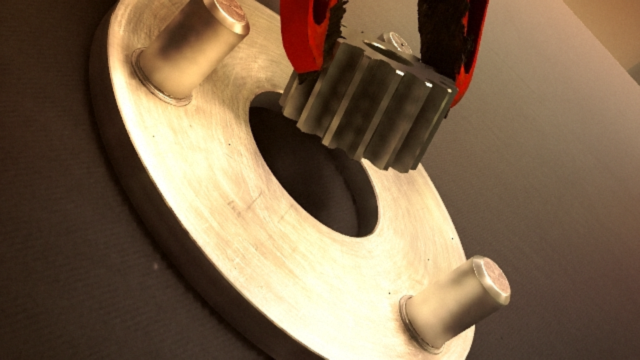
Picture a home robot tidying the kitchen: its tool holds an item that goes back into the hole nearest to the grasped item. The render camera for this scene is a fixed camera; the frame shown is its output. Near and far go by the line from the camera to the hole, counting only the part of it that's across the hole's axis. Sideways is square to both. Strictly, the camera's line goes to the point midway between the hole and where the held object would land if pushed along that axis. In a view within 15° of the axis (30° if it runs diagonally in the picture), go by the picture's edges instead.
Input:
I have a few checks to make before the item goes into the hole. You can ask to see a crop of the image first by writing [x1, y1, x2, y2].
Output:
[130, 0, 430, 300]
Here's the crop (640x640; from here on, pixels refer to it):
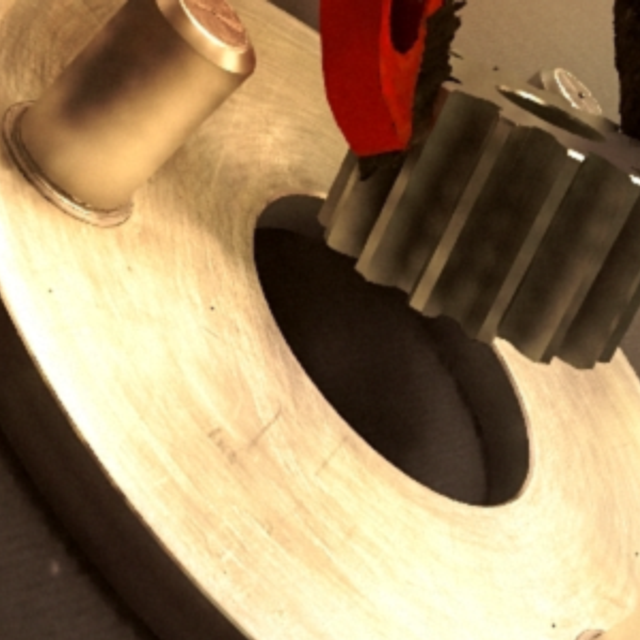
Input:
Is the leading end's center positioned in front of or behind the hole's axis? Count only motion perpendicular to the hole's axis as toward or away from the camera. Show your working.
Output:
Leading end at (464,287), hole at (401,343)
Gap along the axis ≈ 11.6 mm
Pushed straight in, it lands at (403,338)
Its miss has a component of 4.3 px away from the viewer
Scale that way ≈ 3.24 px/mm
Offset = 4.3 / 3.24 = 1.3 mm
Answer: Behind
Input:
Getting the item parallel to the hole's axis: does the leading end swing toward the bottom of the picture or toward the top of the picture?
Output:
Up
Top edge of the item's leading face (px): (323,212)
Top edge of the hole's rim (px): (277,195)
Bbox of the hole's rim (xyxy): [255, 191, 531, 505]
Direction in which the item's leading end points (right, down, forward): [-0.42, 0.85, 0.32]
